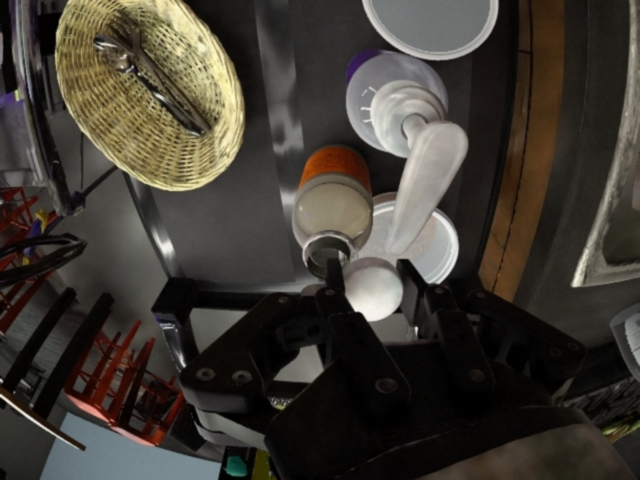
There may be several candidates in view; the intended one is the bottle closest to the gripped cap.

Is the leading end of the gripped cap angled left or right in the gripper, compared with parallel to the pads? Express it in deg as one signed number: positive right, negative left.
3
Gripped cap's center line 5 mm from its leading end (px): (370, 291)
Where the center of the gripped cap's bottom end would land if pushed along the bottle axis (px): (367, 250)
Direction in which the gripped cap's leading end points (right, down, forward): [0.02, -0.40, 0.92]
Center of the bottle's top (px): (330, 257)

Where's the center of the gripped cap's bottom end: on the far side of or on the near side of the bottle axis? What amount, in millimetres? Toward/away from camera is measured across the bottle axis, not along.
5.9 mm to the near side

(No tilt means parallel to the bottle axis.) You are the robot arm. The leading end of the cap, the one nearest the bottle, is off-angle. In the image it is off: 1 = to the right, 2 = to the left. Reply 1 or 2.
2

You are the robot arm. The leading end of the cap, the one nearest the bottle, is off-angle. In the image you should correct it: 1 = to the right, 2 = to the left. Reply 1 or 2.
1

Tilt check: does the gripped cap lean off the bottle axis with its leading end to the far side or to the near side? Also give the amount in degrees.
13° to the far side
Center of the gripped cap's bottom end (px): (369, 286)
